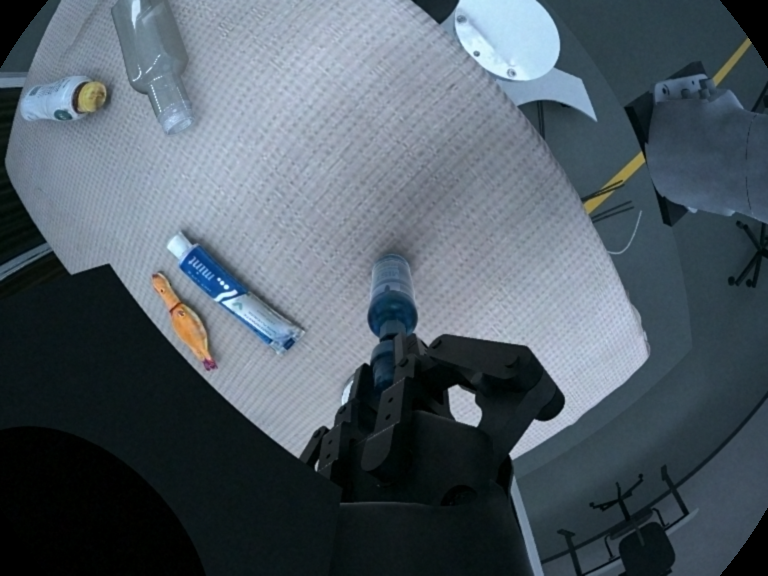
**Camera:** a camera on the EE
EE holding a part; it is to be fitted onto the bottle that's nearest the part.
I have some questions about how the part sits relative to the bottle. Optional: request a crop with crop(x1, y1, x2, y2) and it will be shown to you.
crop(330, 300, 460, 430)
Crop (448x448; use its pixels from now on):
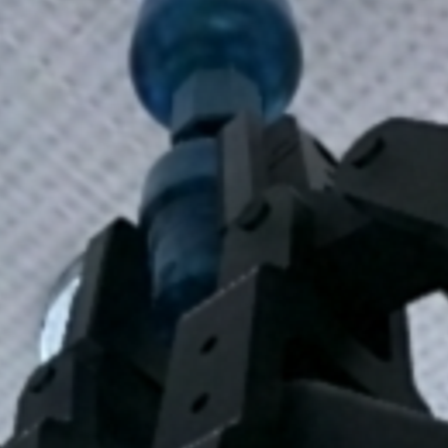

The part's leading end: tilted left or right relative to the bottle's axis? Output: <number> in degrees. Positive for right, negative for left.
1

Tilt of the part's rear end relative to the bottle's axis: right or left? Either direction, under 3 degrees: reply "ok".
ok

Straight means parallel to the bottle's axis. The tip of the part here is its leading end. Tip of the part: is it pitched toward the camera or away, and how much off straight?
Away, 10°

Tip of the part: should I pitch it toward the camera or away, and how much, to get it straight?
Toward, 10°

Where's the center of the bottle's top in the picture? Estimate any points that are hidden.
(217, 151)

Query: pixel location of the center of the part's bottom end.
(210, 195)

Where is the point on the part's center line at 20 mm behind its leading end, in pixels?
(207, 250)

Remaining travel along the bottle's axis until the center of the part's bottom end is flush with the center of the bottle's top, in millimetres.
15.2 mm

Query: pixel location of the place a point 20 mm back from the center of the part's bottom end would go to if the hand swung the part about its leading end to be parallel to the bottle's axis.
(210, 267)

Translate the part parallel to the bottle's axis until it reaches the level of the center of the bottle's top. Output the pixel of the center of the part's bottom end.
(210, 147)

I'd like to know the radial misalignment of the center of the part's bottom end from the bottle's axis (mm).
1.8
